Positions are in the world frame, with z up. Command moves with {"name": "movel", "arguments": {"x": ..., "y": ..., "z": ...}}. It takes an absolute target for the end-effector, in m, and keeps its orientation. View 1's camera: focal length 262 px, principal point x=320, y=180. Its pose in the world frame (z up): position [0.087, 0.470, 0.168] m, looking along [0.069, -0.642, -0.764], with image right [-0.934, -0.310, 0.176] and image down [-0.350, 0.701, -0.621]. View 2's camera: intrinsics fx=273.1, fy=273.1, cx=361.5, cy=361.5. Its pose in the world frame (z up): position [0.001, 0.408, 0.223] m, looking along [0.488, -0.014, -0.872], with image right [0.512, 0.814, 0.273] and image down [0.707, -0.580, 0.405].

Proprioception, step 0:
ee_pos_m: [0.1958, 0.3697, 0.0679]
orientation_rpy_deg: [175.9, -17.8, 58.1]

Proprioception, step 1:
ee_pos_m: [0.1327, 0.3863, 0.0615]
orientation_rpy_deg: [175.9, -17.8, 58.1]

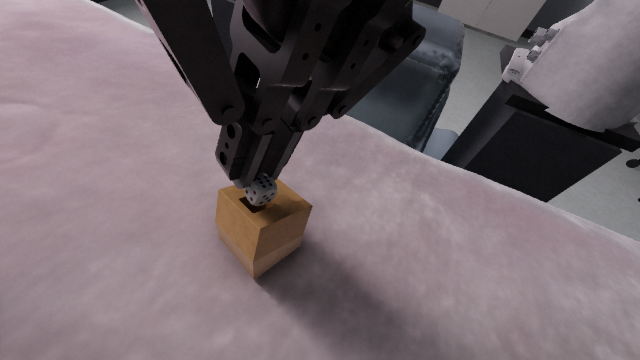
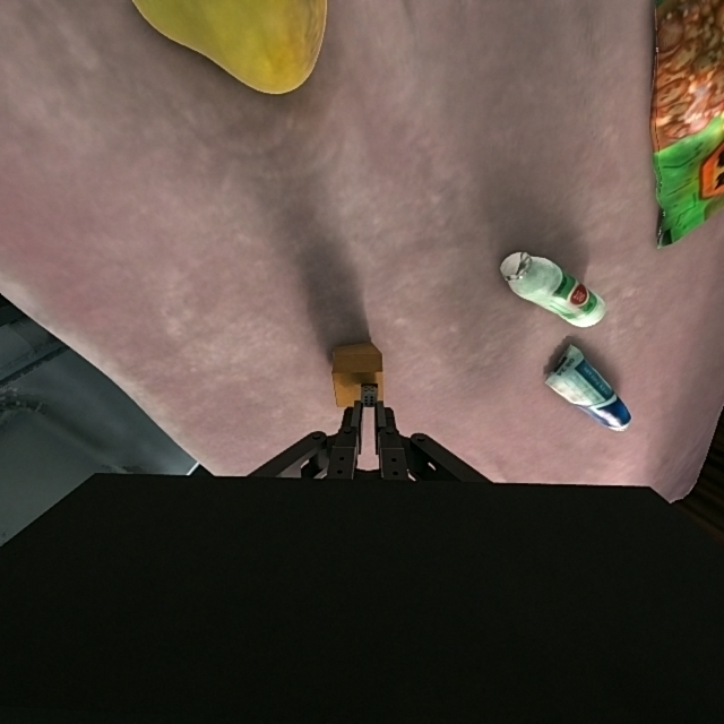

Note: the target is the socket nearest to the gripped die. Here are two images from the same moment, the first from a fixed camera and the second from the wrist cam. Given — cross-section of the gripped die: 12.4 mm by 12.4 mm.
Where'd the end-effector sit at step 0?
[0.1958, 0.3697, 0.0679]
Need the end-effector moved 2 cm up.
{"name": "movel", "arguments": {"x": 0.1327, "y": 0.3863, "z": 0.0815}}
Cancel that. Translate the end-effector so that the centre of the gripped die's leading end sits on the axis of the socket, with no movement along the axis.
{"name": "movel", "arguments": {"x": 0.1326, "y": 0.3865, "z": 0.0616}}
